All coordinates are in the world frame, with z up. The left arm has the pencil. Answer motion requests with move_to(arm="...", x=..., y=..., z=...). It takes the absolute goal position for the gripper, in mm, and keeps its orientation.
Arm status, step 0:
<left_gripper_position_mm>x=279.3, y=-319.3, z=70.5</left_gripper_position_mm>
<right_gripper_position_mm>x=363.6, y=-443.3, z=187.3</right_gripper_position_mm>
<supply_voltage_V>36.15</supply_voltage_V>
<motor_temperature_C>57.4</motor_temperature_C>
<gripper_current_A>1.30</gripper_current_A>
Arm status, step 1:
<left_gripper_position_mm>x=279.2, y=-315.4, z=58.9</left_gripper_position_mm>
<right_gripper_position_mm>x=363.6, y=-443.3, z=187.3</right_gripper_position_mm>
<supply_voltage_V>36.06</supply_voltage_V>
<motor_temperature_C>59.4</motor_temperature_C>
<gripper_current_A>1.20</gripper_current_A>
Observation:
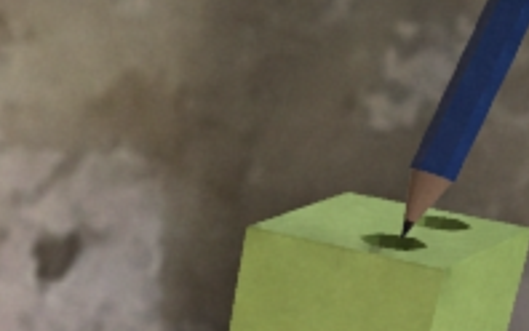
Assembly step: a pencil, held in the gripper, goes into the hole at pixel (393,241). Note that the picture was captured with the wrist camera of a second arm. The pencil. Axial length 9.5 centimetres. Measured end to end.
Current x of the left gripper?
279.2 mm
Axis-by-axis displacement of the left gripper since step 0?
x=-0.1, y=3.9, z=-11.6
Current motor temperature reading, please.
59.4 C
